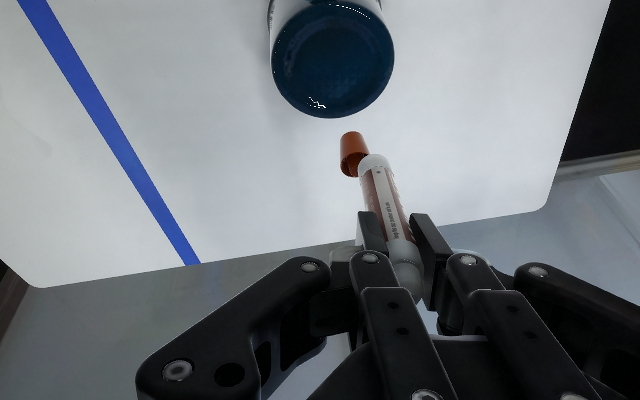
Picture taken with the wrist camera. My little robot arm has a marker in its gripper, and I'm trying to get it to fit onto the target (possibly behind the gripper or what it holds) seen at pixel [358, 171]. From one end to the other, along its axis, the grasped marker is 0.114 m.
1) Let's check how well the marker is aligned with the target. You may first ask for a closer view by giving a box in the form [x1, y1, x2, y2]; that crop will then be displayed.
[310, 130, 410, 230]
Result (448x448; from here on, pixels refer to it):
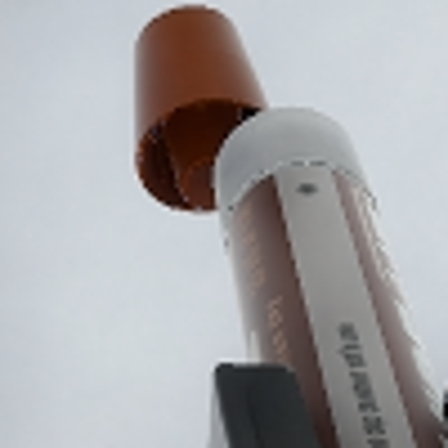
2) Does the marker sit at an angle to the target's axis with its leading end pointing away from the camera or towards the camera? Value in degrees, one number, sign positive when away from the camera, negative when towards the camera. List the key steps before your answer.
If it were straight, the marker would be seen about 41° from end-on
It's seen about 25° from end-on
Its rear end leans 41 - 25 = 16° towards the camera, so its leading end points away from the camera
Answer: +16
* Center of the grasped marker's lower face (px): [286, 173]
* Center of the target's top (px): [215, 186]
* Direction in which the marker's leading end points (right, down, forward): [0.01, -0.48, 0.88]
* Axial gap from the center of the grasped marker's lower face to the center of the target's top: 2.4 mm
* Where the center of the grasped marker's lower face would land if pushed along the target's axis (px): [283, 161]
